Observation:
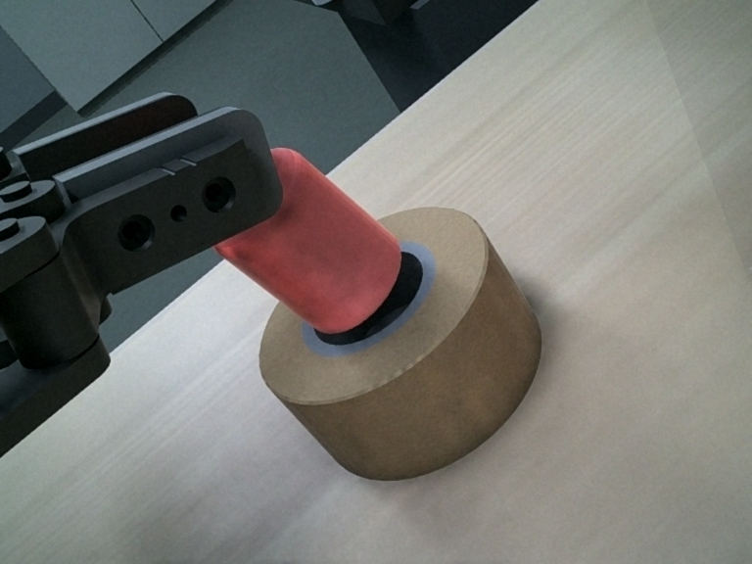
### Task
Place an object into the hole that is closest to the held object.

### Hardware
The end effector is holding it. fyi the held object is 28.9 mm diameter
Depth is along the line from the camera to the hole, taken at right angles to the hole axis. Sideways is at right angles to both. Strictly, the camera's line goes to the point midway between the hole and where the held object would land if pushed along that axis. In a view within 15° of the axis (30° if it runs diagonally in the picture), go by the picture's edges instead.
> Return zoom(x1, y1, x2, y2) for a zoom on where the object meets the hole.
zoom(210, 160, 470, 420)
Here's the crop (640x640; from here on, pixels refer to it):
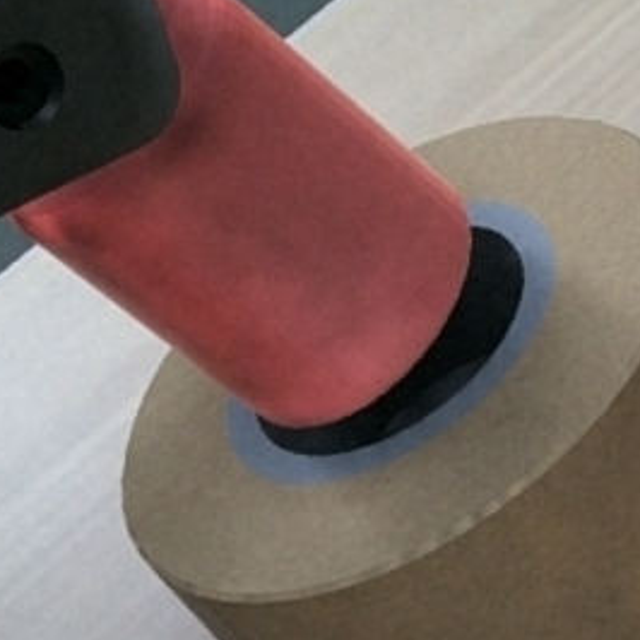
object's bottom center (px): (357, 301)
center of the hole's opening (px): (386, 336)
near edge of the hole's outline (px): (440, 407)
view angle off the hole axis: 58 degrees
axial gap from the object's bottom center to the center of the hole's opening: 5.5 mm
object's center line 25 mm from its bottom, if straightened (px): (214, 113)
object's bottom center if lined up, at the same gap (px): (358, 298)
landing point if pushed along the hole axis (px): (386, 339)
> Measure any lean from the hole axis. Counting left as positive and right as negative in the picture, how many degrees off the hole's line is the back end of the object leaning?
11°
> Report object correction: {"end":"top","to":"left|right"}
{"end":"top","to":"right"}
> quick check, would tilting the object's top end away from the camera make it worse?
no
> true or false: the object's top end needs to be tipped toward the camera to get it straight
false
